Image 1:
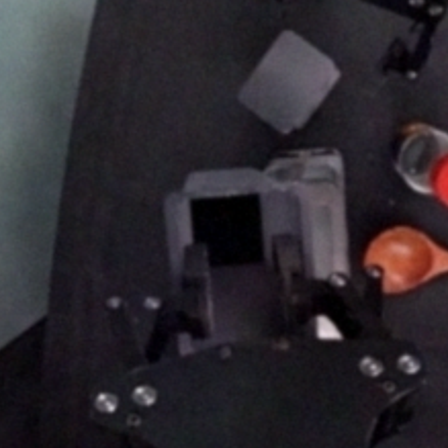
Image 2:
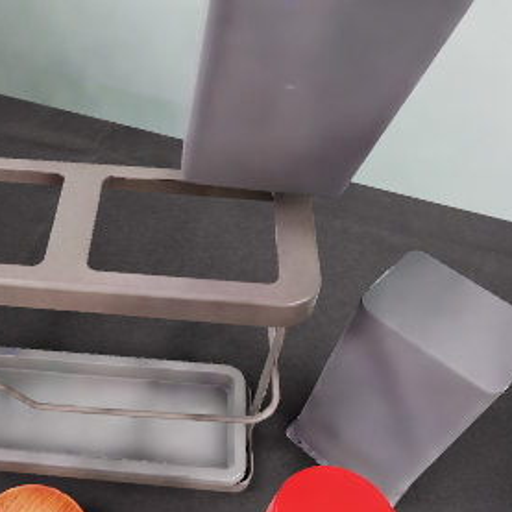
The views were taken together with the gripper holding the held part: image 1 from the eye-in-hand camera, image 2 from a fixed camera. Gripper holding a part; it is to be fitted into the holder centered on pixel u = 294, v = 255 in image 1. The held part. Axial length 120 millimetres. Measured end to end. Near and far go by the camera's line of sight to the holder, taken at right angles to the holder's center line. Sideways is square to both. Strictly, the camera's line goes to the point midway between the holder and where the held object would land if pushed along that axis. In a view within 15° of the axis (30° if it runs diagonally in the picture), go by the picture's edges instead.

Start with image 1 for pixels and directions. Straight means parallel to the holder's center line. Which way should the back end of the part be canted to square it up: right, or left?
It should be canted left.
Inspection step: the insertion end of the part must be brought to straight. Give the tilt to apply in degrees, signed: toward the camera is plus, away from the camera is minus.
11°
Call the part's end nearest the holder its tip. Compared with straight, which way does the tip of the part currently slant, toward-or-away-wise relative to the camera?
Away from the camera
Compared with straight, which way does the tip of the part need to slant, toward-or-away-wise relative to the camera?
Toward the camera
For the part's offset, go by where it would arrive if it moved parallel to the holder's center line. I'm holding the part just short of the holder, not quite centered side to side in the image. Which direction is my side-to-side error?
Leftward.
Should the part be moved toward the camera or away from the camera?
away from the camera
